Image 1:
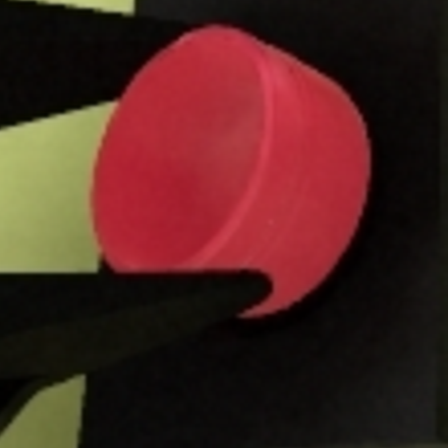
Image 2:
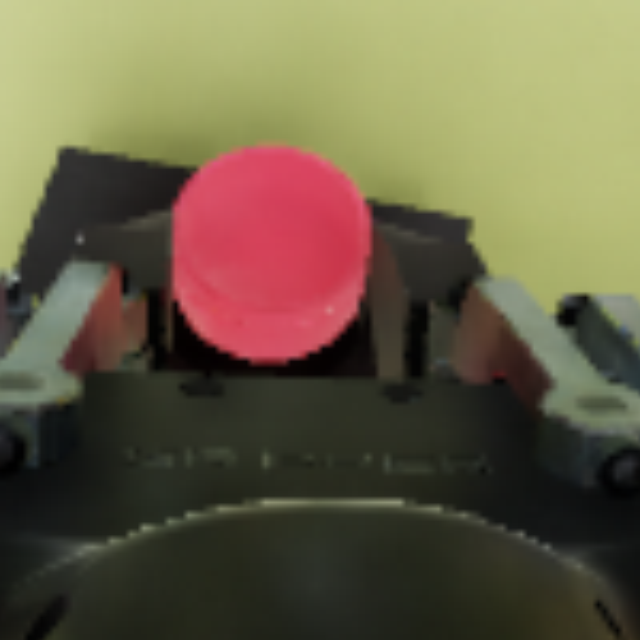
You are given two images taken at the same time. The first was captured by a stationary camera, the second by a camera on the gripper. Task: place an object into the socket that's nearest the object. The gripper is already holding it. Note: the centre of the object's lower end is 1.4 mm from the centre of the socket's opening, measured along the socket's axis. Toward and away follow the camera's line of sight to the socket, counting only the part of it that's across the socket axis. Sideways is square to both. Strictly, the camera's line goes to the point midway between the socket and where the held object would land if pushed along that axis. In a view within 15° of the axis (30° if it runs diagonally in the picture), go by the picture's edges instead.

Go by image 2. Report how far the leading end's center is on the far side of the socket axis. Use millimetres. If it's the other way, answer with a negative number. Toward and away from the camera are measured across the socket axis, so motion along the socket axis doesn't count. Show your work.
Image 2: leading end at (268, 281), socket at (263, 301)
Image 1: leading end at (280, 197), socket at (267, 204)
Let g be the gap along the axis, d the offset away from image 2's camera, and s the offset to the right in image 2
s ≈ 0.8 mm
In image 2 it looks 3.3 mm out along the axis: 0.56 g + 0.83 d = 3.3
In image 1 it looks -1.0 mm out along the axis: 0.7 g - 0.52 d - 0.49 s = -1.0
Solving: g = 1.4 mm, d = 3.0 mm
Answer: 3.0

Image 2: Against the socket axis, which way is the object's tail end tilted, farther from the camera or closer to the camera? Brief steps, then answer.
Leading end at (268, 281)
10 mm back along its center line: (270, 251)
If it were straight, that would be at (269, 247)
The difference has a component of 4.5 px closer to the camera
At about 4.95 px/mm, that's 4.5 / 4.95 = 0.9 mm
Its tail end leans asin(0.9 / 10) = 5° that way, so its leading end points farther from the camera
Answer: Closer

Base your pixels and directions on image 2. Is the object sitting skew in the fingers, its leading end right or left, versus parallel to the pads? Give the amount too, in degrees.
Right, 1°

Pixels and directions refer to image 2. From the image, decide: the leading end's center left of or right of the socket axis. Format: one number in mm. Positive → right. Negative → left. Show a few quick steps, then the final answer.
Leading end at (268, 281), socket at (263, 301)
Gap along the axis ≈ 1.4 mm
Pushed straight in, it lands at (268, 286)
Its miss has a component of 4.4 px right
Scale that way ≈ 5.91 px/mm
Offset = 4.4 / 5.91 = 0.7 mm
Answer: 0.7

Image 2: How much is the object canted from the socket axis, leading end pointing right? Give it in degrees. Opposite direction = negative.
-1
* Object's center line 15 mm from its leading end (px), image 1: (193, 159)
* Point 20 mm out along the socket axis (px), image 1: (161, 146)
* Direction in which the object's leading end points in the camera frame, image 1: [0.70, 0.32, 0.64]
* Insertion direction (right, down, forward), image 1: [0.63, 0.36, 0.69]
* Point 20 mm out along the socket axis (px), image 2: (265, 230)
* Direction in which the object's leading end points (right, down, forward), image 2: [0.02, 0.55, 0.84]
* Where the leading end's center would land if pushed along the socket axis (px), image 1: (287, 201)
